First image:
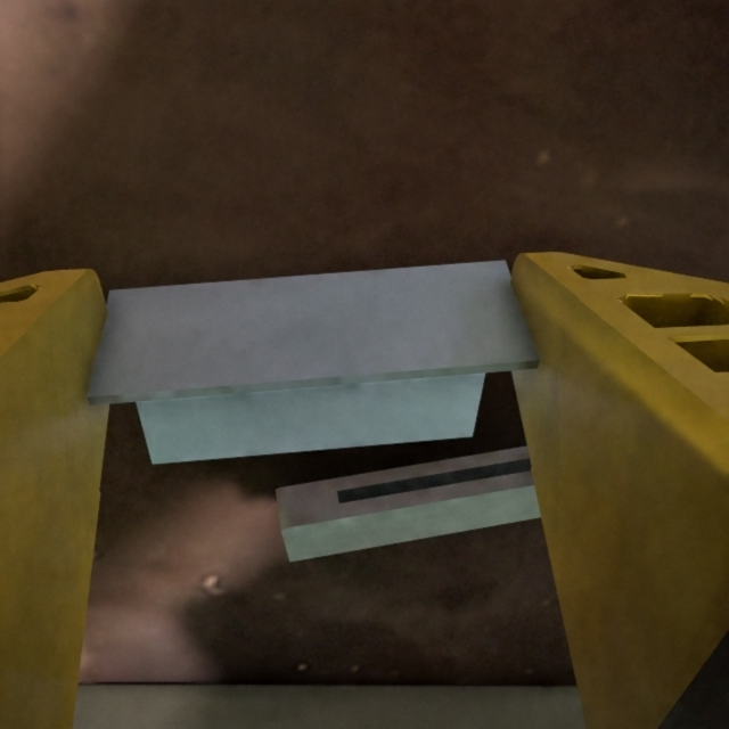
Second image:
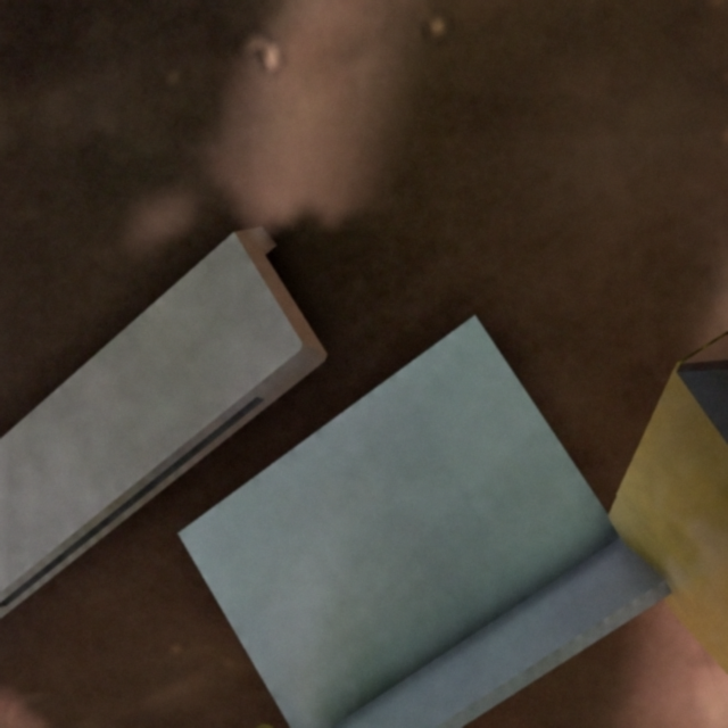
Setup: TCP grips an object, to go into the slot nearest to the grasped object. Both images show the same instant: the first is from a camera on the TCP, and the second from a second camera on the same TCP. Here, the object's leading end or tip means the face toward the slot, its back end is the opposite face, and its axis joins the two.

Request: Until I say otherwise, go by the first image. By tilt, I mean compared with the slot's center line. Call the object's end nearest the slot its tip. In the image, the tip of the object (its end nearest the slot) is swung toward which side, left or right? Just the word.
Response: right
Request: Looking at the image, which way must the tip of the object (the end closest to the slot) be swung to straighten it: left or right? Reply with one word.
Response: left
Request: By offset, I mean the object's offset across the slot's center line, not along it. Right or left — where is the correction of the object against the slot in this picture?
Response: Right
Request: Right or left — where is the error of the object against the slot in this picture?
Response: Left
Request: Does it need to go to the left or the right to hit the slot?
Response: right
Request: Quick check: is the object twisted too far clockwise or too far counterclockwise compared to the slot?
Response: clockwise
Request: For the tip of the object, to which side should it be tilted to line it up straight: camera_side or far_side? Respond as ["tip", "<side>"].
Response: ["tip", "far_side"]
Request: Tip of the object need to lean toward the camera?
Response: No
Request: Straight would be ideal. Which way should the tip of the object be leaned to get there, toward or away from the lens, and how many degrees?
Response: Away from the lens, 15°
